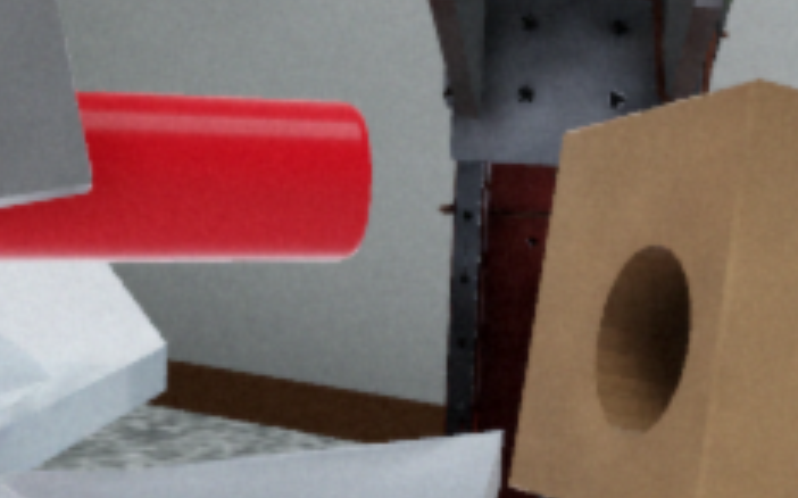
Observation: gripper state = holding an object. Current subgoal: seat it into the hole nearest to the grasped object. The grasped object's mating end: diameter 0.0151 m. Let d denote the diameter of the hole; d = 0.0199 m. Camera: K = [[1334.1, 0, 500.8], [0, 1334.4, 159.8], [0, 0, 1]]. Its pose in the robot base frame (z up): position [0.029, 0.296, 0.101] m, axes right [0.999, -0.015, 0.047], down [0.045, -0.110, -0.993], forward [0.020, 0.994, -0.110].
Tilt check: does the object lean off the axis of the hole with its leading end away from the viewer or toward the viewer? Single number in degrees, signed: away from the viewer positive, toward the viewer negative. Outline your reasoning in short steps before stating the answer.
If it were straight, the object would be seen about 75° from end-on
It's seen about 76° from end-on
Its back end leans 76 - 75 = 1° away from the viewer, so its leading end points toward the viewer
Answer: -1

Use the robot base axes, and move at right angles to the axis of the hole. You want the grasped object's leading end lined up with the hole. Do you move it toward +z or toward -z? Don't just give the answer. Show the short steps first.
Move toward the bottom of the picture ≈ 9.7 mm, along [-0.15, -0.18, -0.97]
Move away from the viewer ≈ -0.2 mm, along [-0.34, 0.93, -0.12]
z: 9.7 × -0.97 + -0.2 × -0.12 = -9.4 mm
Answer: -z

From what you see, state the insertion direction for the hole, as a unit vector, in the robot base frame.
[0.93, 0.31, -0.21]

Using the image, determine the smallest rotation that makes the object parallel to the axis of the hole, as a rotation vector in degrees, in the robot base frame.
[-4, 10, 0]

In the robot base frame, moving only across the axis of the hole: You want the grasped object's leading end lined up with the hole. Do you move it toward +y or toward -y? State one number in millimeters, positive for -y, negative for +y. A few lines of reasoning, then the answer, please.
Move toward the bottom of the picture ≈ 9.7 mm, along [-0.15, -0.18, -0.97]
Move away from the viewer ≈ -0.2 mm, along [-0.34, 0.93, -0.12]
y: 9.7 × -0.18 + -0.2 × 0.93 = -1.9 mm
Answer: 1.9

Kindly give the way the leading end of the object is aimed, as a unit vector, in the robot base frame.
[0.95, 0.32, -0.02]

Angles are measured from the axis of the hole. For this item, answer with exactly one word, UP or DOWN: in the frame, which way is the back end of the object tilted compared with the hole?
DOWN

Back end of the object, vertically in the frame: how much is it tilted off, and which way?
11°, down

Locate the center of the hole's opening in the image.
(640, 339)

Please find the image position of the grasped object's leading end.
(353, 181)

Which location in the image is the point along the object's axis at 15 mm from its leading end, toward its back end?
(193, 178)

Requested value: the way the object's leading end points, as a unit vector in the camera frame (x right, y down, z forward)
[0.94, 0.02, 0.34]

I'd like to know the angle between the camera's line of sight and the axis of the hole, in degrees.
62

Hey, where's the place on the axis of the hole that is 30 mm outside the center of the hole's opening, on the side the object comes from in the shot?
(365, 287)

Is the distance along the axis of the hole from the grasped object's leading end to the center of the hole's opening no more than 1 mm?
no

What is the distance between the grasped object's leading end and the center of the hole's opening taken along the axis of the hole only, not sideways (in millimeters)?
33.2

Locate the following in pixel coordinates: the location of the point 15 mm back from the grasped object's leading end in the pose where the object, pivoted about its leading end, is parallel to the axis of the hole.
(197, 147)

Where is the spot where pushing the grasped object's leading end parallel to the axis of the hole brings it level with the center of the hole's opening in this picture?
(657, 246)
